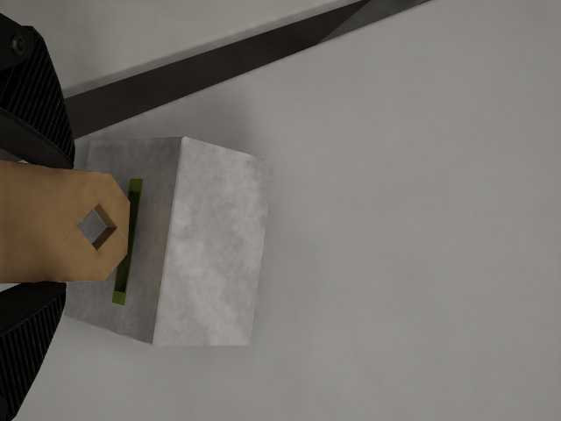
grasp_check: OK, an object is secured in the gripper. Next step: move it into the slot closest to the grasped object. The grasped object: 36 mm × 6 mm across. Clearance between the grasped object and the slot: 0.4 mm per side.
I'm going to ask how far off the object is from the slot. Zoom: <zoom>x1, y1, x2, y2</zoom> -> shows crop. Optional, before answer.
<zoom>0, 90, 270, 360</zoom>
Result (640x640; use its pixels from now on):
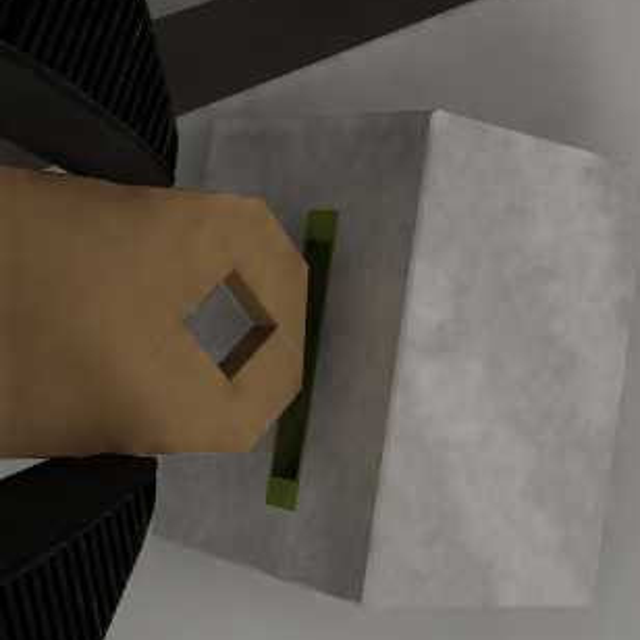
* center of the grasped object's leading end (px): (293, 326)
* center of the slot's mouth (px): (301, 357)
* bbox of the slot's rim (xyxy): [271, 237, 332, 482]
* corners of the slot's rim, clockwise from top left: (307, 237), (332, 238), (296, 482), (271, 475)
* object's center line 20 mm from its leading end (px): (176, 321)
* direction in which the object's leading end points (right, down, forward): [0.61, 0.06, 0.79]
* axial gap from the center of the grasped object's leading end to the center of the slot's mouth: 5 mm
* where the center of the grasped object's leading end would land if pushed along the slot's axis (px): (322, 331)
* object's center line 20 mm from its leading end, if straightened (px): (169, 309)

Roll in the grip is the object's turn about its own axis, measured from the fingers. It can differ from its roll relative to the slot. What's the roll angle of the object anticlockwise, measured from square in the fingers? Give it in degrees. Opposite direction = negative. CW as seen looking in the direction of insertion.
1

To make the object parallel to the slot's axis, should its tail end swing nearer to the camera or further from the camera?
further

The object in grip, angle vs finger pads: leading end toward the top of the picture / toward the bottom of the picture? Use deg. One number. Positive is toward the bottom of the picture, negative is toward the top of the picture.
0

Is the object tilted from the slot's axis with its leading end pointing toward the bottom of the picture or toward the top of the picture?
up

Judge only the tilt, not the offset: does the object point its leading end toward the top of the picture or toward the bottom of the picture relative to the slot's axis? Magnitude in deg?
4 deg up

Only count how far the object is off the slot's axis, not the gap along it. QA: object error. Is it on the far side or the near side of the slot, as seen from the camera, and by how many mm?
Near side, 5 mm

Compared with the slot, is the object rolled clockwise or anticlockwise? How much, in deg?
3 deg anticlockwise

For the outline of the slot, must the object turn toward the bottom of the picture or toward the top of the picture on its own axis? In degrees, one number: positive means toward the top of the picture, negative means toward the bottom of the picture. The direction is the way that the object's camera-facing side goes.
-3
